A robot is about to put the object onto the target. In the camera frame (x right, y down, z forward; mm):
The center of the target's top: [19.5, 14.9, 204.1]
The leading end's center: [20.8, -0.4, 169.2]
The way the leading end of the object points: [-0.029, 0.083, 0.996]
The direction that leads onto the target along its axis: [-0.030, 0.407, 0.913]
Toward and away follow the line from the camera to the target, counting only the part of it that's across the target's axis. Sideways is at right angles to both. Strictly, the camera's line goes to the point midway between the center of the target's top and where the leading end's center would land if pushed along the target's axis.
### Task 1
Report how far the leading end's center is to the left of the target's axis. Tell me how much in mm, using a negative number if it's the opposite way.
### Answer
0
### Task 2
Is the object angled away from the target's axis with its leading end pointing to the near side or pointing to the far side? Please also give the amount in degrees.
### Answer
Far side, 18.2°
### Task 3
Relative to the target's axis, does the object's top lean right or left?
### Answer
Right
